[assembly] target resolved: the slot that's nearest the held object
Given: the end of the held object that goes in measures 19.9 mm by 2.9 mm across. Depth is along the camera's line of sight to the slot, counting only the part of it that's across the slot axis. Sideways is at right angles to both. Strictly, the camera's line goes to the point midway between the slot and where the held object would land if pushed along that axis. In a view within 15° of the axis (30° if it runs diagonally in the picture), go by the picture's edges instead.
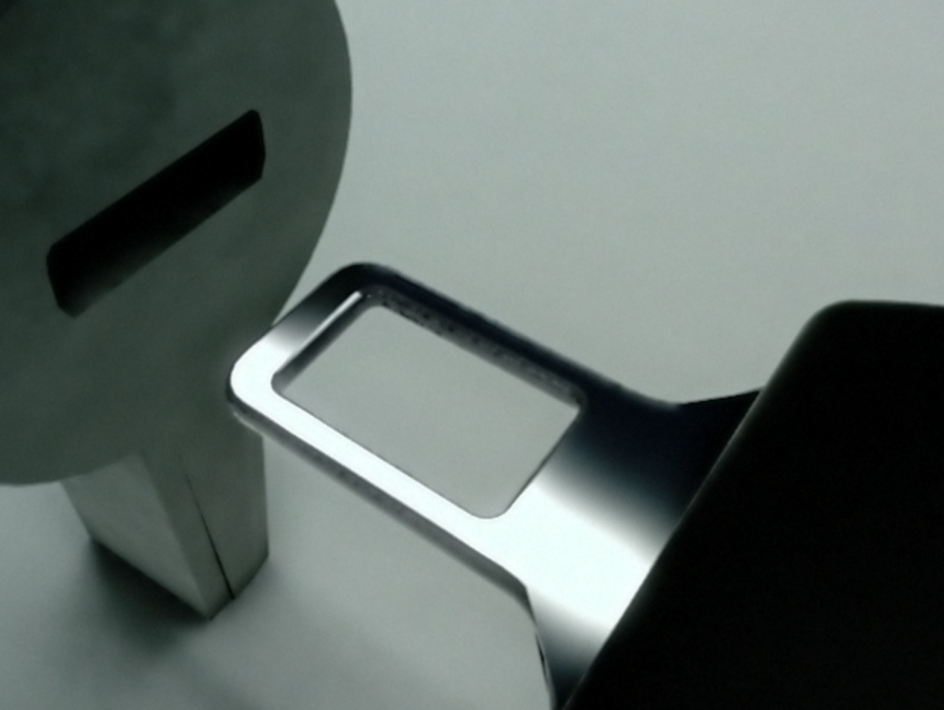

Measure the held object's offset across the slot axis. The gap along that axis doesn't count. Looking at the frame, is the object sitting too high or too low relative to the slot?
Too low
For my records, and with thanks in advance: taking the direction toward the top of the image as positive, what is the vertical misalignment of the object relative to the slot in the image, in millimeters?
-4 mm
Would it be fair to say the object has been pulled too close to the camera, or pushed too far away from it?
pushed
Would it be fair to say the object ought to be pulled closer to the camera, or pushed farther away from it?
pulled
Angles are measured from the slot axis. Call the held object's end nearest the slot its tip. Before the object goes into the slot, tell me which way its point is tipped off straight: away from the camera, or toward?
Away
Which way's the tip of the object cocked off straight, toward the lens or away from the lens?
Away
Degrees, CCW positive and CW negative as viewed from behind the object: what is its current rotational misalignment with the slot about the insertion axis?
5°
